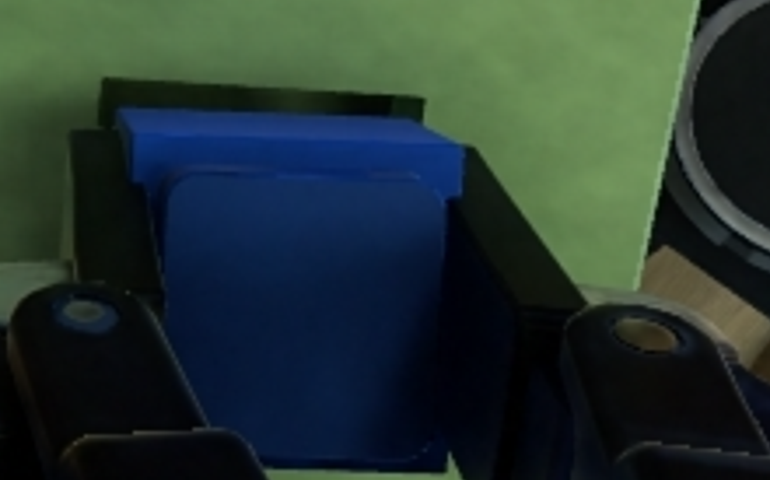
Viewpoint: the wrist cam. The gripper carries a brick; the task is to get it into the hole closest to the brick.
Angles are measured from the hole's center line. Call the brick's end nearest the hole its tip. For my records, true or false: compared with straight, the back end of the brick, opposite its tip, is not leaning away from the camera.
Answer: True
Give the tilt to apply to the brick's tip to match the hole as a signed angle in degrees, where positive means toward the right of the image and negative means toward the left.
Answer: +6°
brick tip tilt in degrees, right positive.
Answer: -6
